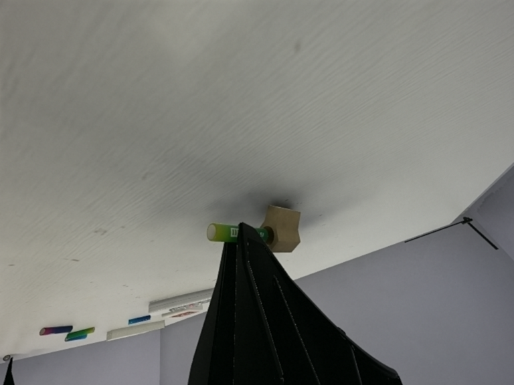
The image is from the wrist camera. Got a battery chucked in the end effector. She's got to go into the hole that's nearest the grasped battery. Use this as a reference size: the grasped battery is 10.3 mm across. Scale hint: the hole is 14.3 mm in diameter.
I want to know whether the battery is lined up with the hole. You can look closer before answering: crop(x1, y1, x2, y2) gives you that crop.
crop(210, 190, 310, 290)
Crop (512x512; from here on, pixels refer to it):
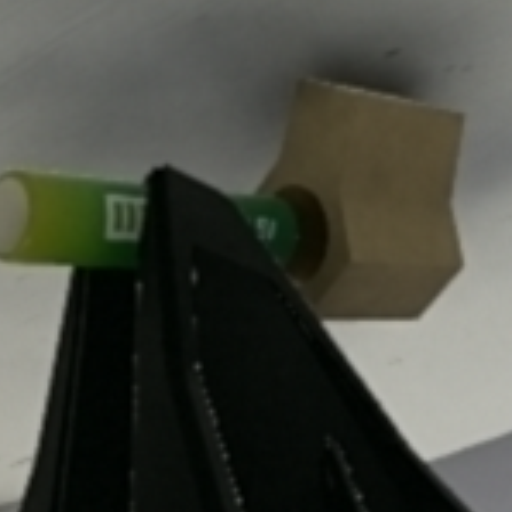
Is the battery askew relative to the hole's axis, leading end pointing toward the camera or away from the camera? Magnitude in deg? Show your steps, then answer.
Leading end at (276,233)
30 mm back along its center line: (109,222)
If it were straight, that would be at (95,222)
The difference has a component of 13.3 px toward the camera
At about 4.72 px/mm, that's 13.3 / 4.72 = 2.8 mm
Its back end leans asin(2.8 / 30) = 5° that way, so its leading end points away from the camera
Final answer: 5 deg away
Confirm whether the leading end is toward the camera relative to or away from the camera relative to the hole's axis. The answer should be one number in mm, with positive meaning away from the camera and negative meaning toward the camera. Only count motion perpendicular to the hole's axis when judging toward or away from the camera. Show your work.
Leading end at (276,233), hole at (292,235)
Gap along the axis ≈ 3.4 mm
Pushed straight in, it lands at (294,234)
Its miss has a component of 2.2 px toward the camera
Scale that way ≈ 4.98 px/mm
Offset = 2.2 / 4.98 = 0.4 mm
Final answer: -0.4
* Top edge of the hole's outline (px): (294,184)
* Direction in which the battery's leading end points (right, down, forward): [0.68, 0.20, 0.70]
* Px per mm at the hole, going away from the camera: 5.0
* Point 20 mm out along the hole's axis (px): (180,228)
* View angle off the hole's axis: 46 deg
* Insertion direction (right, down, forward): [0.75, 0.19, 0.64]
